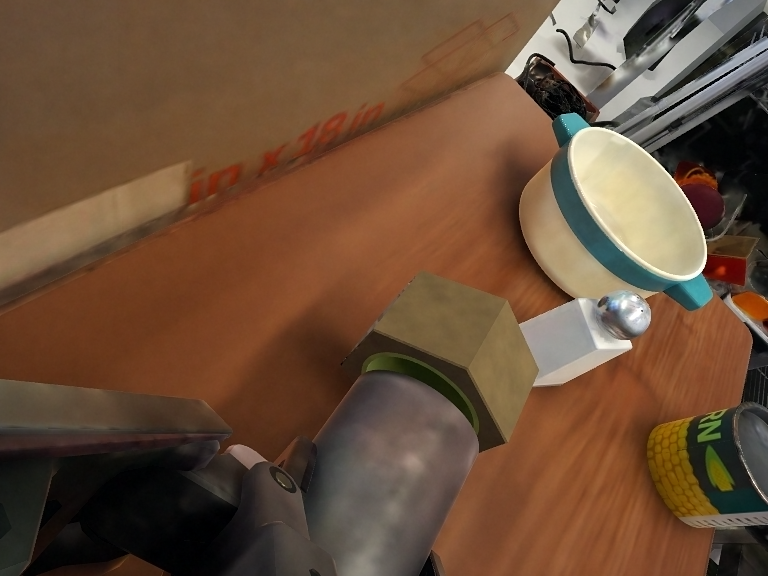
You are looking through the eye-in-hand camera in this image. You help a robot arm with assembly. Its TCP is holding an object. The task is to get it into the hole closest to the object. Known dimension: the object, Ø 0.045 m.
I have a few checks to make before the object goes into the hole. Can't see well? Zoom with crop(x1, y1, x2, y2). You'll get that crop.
crop(230, 166, 640, 576)
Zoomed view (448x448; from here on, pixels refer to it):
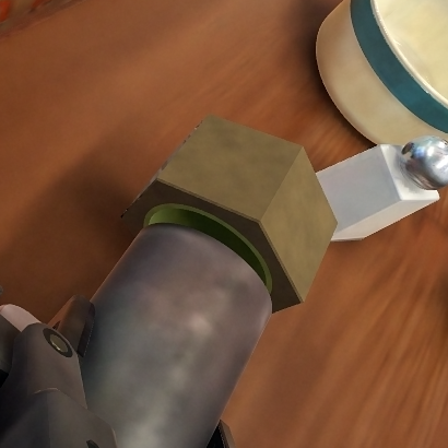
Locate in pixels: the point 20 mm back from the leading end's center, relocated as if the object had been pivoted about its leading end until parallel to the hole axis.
(166, 333)
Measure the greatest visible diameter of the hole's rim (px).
134
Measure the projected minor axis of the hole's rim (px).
67
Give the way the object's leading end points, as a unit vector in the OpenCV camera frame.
[0.51, -0.59, 0.62]
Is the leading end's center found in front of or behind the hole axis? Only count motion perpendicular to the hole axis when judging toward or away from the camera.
In front
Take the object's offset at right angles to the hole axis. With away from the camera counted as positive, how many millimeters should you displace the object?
21.1 mm
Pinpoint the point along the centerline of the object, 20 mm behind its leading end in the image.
(166, 333)
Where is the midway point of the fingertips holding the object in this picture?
(126, 389)
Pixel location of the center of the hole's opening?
(204, 257)
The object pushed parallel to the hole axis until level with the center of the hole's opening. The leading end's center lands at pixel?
(227, 232)
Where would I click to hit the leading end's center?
(200, 277)
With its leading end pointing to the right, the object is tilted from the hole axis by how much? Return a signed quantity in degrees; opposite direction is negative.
0
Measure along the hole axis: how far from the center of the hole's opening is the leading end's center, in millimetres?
18.4 mm
